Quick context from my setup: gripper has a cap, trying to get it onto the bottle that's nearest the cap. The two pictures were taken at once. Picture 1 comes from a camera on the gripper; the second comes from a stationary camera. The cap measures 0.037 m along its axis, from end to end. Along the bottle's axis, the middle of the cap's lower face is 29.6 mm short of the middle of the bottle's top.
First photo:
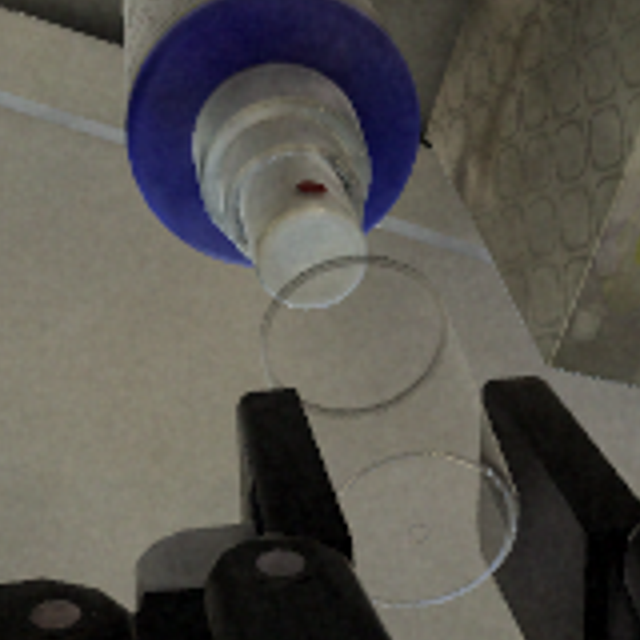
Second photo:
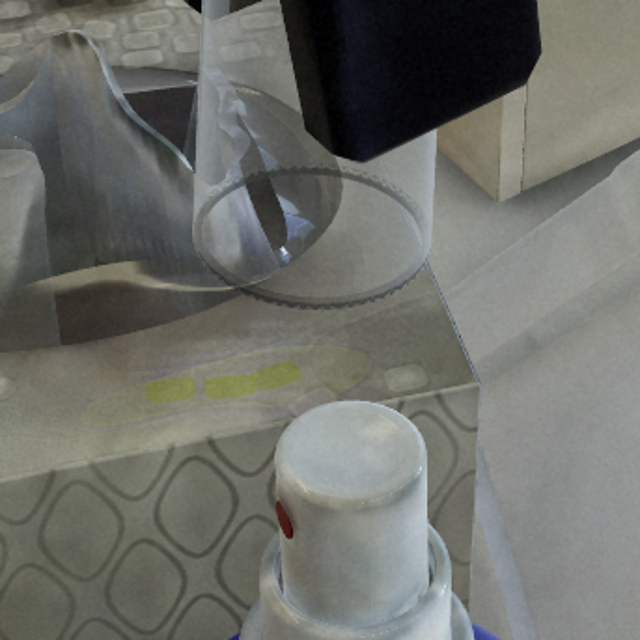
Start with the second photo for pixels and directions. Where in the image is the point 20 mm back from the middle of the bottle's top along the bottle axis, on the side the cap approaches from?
[345, 309]
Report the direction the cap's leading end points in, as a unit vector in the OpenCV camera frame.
[-0.10, 0.75, 0.65]
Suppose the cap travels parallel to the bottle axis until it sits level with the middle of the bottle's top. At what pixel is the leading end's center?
[322, 449]
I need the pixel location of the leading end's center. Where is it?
[312, 237]
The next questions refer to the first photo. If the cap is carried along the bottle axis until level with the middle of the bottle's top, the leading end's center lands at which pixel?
[323, 242]
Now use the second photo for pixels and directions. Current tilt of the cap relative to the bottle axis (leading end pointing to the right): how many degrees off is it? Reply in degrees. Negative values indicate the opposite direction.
-4
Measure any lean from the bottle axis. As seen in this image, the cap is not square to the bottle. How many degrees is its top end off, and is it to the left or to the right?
4 degrees, to the right
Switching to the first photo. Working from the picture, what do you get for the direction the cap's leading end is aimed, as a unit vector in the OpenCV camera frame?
[-0.04, -0.48, 0.88]
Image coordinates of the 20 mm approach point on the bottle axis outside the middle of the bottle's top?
[330, 322]
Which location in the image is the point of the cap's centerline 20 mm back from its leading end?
[385, 434]
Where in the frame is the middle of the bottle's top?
[311, 259]
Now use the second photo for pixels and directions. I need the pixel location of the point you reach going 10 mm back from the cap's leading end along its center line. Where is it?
[316, 151]
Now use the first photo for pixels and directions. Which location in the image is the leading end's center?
[353, 337]
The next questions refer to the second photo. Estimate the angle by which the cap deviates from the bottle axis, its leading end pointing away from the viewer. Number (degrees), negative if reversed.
-5
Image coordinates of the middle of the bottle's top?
[350, 449]
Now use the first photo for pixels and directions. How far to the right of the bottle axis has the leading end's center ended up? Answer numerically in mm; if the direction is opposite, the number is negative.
+2.2
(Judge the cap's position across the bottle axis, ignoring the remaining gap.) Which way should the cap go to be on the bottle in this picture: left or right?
left
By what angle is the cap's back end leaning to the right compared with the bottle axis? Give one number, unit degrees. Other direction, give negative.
0
